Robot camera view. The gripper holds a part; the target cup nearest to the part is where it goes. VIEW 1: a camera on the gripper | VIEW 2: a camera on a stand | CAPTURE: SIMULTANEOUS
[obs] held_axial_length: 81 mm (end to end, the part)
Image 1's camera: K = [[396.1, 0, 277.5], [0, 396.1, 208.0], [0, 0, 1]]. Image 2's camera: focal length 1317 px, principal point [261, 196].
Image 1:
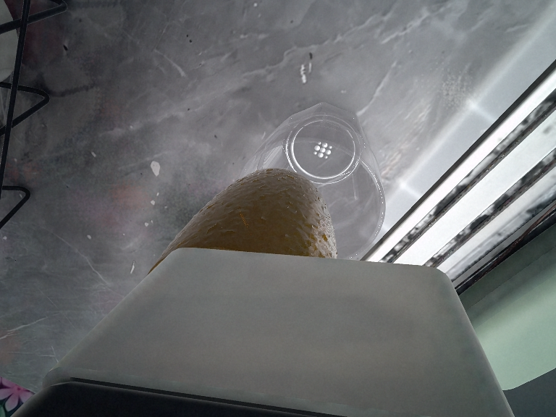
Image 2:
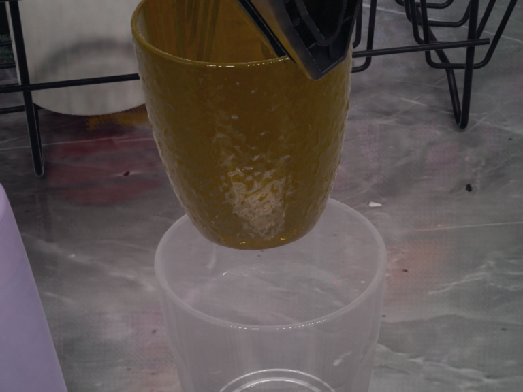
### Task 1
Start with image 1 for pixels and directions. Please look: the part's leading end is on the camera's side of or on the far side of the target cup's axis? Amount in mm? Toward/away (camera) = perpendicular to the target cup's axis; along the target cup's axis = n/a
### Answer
Camera's side, 1.7 mm

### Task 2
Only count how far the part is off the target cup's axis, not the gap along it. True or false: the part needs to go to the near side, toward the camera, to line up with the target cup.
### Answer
False

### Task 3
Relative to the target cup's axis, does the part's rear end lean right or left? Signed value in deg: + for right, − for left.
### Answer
-1
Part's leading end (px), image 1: [280, 207]
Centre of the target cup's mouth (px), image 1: [307, 208]
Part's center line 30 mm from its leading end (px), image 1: [267, 241]
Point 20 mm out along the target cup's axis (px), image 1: [301, 229]
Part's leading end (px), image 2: [257, 211]
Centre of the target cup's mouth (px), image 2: [270, 253]
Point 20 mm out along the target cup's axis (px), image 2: [268, 208]
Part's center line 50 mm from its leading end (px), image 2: [247, 92]
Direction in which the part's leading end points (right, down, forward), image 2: [0.06, 0.82, 0.57]
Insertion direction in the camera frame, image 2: [0.03, 0.82, 0.57]
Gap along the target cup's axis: 9.3 mm
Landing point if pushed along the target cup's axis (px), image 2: [257, 232]
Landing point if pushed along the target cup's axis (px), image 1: [283, 198]

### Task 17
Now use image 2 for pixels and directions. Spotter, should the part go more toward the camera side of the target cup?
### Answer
Yes

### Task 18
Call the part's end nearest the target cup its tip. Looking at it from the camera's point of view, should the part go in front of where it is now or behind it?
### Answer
front
